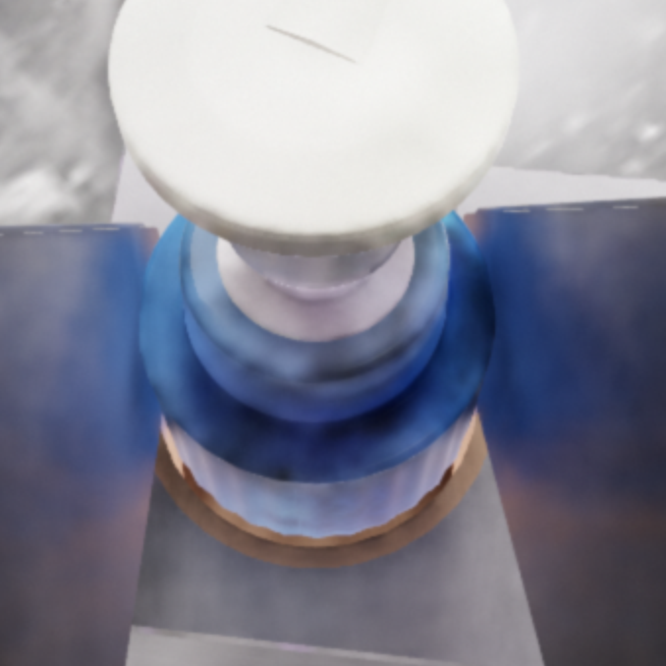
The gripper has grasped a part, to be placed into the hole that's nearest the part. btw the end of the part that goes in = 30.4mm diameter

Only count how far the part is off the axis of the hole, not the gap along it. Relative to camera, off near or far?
Near
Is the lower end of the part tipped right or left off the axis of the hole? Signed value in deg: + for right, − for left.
0
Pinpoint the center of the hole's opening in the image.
(317, 383)
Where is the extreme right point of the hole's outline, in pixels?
(479, 384)
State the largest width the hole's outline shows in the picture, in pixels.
321 px
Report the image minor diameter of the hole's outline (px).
304 px
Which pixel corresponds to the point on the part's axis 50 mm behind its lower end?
(315, 113)
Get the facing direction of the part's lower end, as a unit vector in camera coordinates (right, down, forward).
[0.03, 0.47, 0.88]
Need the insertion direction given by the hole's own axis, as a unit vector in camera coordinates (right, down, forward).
[0.03, 0.47, 0.88]
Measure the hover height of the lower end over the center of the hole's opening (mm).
8.1 mm
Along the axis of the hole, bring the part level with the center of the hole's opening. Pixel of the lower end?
(318, 410)
